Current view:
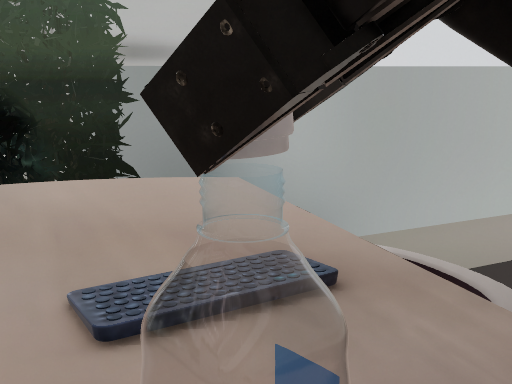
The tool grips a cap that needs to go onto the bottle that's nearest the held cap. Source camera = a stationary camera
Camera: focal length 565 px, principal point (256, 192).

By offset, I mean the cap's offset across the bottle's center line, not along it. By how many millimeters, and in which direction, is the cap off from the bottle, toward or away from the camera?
9.5 mm toward the camera
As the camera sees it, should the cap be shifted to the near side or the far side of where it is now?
the far side
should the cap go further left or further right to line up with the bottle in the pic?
further right
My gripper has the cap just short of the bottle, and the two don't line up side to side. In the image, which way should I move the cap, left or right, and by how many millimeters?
Right, 1.0 mm
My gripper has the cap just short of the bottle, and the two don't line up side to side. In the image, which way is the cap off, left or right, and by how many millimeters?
Left, 1.0 mm
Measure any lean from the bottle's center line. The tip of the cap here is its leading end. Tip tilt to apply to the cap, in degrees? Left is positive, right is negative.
+3°
